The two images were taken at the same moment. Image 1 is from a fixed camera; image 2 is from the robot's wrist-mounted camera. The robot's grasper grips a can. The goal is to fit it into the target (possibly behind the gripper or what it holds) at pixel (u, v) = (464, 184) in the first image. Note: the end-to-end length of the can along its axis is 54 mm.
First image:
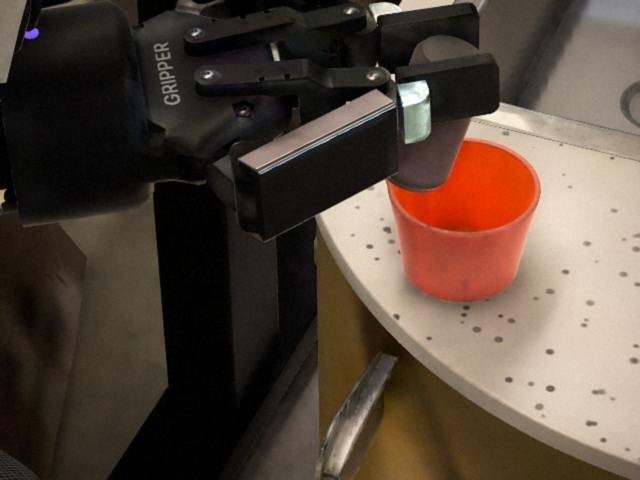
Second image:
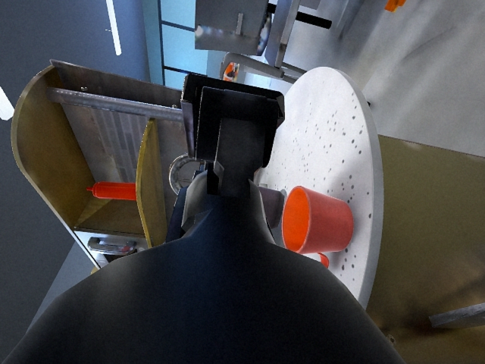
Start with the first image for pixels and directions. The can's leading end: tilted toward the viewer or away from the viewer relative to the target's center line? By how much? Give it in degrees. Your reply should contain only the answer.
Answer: Toward, 4°

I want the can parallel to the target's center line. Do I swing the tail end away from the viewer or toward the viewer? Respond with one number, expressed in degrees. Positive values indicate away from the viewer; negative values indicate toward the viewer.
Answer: -4

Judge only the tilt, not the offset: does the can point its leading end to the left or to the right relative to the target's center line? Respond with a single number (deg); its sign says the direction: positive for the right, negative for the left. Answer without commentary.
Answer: -15

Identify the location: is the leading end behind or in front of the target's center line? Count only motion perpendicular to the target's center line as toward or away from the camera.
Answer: In front

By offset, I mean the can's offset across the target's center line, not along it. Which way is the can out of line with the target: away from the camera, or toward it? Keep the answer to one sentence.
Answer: It is out of line toward the camera.

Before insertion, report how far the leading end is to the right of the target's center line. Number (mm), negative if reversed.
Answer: -20

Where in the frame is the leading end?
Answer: (410, 172)

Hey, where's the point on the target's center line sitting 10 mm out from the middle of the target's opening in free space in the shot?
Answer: (465, 164)

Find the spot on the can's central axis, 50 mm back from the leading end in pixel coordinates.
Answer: (451, 63)

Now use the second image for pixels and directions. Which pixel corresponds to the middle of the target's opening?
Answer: (293, 219)

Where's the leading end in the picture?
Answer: (280, 211)

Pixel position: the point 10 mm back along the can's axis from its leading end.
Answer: (266, 208)

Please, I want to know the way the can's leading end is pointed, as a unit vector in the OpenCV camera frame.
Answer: [0.97, 0.23, -0.11]

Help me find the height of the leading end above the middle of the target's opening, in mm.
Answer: 23 mm

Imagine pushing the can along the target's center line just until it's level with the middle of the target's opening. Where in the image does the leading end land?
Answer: (310, 215)

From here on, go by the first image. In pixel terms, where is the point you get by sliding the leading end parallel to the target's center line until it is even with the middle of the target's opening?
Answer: (408, 219)
